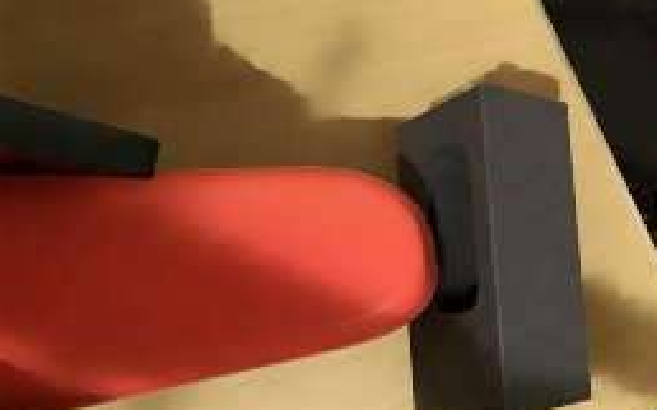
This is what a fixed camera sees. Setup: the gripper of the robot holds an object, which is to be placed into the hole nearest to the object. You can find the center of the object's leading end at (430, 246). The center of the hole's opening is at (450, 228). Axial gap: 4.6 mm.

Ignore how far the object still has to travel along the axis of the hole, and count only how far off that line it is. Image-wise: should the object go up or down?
Up

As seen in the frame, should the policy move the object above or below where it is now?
Above

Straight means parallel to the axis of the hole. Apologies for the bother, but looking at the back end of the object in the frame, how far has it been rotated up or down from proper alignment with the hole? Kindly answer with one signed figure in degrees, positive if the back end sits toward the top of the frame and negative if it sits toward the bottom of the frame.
-10°

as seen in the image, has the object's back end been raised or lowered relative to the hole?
it's been lowered.

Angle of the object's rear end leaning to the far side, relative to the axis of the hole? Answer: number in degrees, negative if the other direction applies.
+32

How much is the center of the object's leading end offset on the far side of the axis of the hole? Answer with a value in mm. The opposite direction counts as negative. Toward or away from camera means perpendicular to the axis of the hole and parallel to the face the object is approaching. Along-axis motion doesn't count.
-1.4

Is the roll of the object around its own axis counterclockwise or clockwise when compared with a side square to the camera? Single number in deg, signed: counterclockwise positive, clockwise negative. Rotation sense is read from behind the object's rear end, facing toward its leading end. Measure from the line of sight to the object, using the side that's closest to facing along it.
+9

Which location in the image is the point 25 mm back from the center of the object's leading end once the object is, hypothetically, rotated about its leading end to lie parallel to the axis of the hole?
(272, 244)

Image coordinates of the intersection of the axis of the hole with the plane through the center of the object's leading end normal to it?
(427, 227)

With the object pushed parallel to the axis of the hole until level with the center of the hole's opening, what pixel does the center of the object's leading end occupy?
(453, 246)
